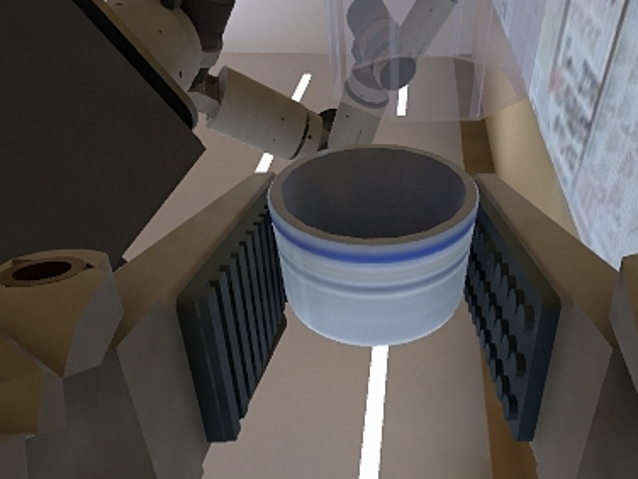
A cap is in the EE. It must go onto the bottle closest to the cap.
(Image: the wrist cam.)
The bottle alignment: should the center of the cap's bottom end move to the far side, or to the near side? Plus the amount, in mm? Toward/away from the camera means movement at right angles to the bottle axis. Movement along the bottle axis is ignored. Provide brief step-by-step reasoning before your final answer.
Leading end at (373, 187), bottle at (428, 83)
Gap along the axis ≈ 14.8 mm
Pushed straight on, it lands at (371, 88)
Its miss has a component of 5.5 px to the near side
Scale that way ≈ 2.54 px/mm
Offset = 5.5 / 2.54 = 2.2 mm
=> Far side, 2.2 mm
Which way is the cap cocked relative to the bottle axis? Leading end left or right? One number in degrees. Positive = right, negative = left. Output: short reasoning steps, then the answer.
Leading end at (373, 187)
20 mm back along its center line: (375, 285)
If it were straight, that would be at (376, 284)
The difference has a component of 1.1 px left
At about 5.26 px/mm, that's 1.1 / 5.26 = 0.2 mm
Its back end leans asin(0.2 / 20) = 1° that way, so its leading end points right
=> +1
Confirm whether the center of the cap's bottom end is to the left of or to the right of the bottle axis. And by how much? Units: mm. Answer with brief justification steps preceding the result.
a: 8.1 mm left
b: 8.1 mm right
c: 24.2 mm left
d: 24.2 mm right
Leading end at (373, 187), bottle at (428, 83)
Gap along the axis ≈ 14.8 mm
Pushed straight on, it lands at (371, 88)
Its miss has a component of 57.3 px left
Scale that way ≈ 7.1 px/mm
Offset = 57.3 / 7.1 = 8.1 mm
=> a
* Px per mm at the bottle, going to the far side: 2.5
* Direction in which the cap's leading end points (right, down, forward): [0.01, -0.70, -0.71]
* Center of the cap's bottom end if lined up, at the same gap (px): (423, 181)
